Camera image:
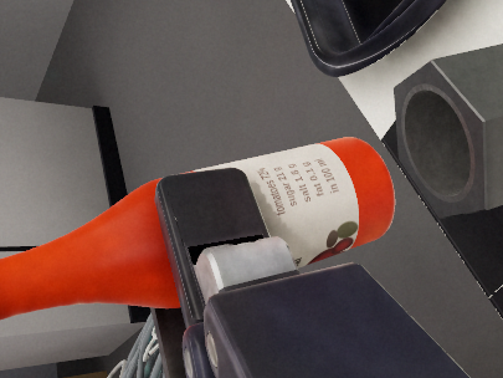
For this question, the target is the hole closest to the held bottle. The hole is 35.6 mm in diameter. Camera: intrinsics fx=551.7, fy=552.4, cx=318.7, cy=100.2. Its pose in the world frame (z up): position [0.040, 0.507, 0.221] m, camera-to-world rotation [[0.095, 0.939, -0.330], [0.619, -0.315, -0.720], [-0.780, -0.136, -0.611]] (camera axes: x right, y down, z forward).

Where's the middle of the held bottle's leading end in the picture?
(366,185)

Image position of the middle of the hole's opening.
(434,143)

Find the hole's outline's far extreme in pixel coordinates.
(409,151)

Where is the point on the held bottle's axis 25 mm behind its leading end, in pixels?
(296,205)

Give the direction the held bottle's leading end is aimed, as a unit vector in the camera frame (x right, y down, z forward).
[0.84, -0.15, 0.52]

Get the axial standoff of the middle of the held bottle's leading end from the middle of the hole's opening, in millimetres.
27.2

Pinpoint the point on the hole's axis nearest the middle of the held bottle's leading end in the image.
(361,164)

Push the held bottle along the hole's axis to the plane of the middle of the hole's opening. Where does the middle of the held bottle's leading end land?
(439,163)

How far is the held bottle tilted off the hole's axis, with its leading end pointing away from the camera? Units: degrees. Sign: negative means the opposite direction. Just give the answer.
10

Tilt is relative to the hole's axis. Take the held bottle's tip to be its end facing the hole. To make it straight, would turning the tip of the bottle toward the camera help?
Yes

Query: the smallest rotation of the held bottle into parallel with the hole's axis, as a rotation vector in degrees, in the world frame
[10, 1, -2]

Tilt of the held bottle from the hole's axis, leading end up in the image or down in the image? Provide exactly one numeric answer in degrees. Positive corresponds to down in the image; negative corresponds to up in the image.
1

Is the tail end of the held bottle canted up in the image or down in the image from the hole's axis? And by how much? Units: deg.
1° up

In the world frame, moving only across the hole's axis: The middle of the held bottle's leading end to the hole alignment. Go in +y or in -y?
+y

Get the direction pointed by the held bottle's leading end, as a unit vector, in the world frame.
[-0.23, 0.19, -0.95]
